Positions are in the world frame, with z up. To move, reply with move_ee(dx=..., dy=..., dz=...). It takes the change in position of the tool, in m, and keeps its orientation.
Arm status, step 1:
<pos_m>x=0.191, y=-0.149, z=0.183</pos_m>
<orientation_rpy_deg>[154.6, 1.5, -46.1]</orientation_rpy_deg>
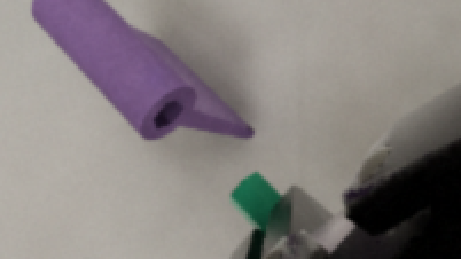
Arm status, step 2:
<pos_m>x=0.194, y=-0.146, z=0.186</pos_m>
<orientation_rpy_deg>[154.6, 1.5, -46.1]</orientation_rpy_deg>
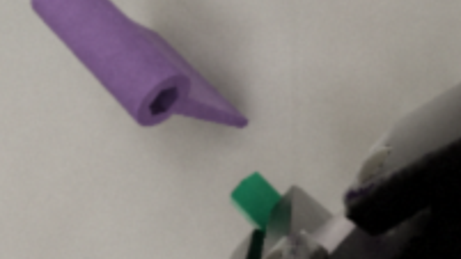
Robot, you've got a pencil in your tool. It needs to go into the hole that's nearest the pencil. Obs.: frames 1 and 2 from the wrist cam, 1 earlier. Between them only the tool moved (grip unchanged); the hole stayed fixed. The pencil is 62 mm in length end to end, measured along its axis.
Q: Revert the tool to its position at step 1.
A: move_ee(dx=-0.003, dy=-0.003, dz=-0.003)
